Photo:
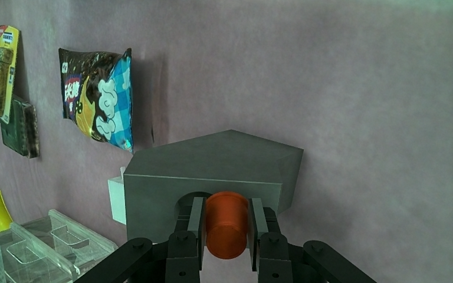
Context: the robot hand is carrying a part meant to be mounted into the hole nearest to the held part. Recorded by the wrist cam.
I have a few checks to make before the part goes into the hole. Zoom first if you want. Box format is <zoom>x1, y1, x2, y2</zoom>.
<zoom>140, 93, 330, 283</zoom>
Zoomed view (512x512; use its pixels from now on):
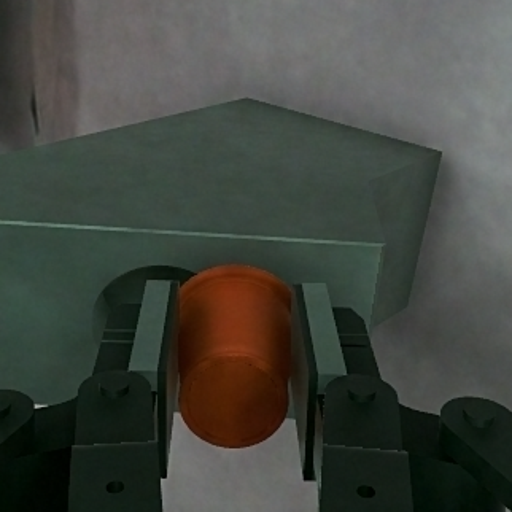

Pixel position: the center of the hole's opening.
(162, 325)

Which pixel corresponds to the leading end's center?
(234, 326)

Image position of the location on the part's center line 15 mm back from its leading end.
(234, 363)

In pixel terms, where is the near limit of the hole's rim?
(164, 265)

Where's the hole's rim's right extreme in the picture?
(233, 330)

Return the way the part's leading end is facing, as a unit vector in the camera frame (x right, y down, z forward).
[0.01, -0.31, 0.95]

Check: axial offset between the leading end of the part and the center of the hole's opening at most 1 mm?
No

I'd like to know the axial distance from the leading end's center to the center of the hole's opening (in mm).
7.0

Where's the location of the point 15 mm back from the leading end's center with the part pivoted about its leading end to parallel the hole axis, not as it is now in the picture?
(234, 370)

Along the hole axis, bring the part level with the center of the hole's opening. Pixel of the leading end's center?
(234, 308)

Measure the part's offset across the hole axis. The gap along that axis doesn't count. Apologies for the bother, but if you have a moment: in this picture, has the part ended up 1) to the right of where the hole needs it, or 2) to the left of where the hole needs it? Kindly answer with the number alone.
1

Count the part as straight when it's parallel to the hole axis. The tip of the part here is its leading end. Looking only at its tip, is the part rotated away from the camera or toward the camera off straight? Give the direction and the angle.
Away from the camera, 6°

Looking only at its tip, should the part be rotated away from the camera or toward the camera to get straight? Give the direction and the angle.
Toward the camera, 6°

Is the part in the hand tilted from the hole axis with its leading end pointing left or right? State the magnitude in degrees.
1° right

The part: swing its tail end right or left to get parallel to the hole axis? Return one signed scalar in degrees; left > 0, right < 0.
-1

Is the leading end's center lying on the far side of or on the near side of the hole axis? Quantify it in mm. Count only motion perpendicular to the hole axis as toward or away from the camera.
6.2 mm to the near side

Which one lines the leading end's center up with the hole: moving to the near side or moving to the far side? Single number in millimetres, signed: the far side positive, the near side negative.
6.2
